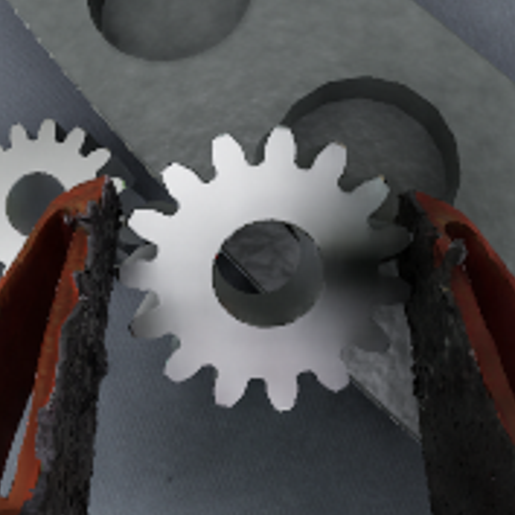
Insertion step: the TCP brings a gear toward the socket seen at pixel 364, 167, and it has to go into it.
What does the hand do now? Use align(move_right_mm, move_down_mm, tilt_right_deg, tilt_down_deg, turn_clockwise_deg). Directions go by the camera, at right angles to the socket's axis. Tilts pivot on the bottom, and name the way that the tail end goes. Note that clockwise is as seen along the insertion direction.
align(23.6, -21.5, -6, -14, 0)
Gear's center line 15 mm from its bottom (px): [263, 264]
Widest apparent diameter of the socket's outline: 195 px
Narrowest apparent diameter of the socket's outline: 187 px
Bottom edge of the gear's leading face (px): [257, 364]
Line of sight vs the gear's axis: 8°
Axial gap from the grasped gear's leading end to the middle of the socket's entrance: 27.4 mm
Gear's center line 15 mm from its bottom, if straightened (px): [252, 241]
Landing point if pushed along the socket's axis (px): [263, 267]
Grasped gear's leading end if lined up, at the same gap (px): [379, 131]
